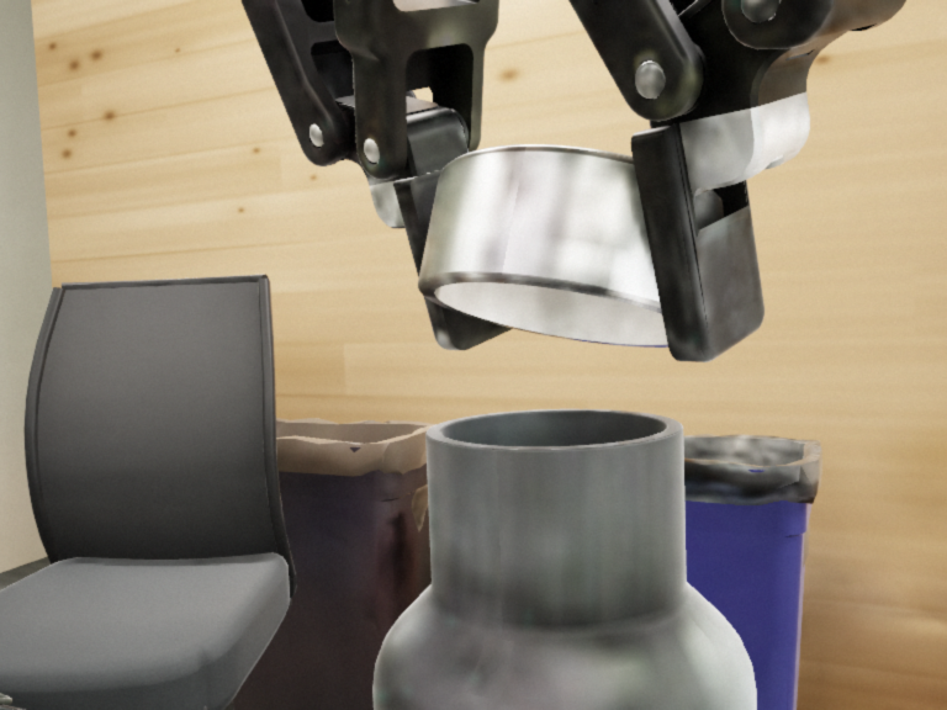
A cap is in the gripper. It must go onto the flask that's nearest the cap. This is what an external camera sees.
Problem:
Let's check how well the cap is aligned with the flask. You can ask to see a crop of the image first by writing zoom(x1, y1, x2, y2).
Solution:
zoom(300, 190, 750, 640)
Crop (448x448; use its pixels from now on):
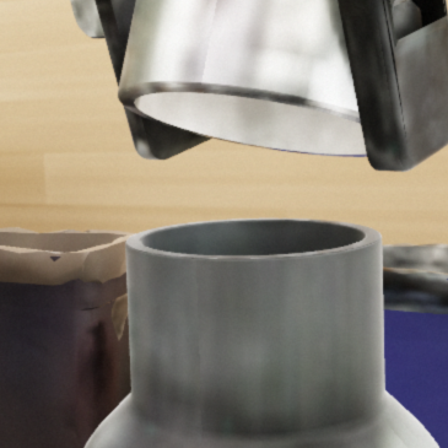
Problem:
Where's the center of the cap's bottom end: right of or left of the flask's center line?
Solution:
right
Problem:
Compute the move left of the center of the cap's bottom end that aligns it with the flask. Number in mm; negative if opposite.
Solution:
2.5
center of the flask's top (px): [251, 235]
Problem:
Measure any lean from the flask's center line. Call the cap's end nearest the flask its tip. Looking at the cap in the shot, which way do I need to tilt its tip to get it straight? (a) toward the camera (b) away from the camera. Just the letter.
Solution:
b
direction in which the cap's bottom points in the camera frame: [-0.18, 0.98, -0.11]
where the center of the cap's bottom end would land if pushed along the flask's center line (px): [264, 232]
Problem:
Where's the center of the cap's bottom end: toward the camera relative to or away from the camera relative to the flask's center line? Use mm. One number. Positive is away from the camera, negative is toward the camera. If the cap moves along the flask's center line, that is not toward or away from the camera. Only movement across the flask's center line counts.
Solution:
2.5
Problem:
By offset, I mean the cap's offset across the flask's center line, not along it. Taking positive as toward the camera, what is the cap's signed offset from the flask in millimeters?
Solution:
-2.5 mm
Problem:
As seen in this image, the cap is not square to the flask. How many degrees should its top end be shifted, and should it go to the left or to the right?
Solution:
11.6 degrees, to the left
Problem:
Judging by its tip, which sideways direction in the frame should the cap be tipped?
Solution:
Right
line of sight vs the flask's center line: 81.1°
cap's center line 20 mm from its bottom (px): [278, 26]
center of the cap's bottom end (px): [260, 126]
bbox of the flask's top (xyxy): [125, 217, 381, 258]
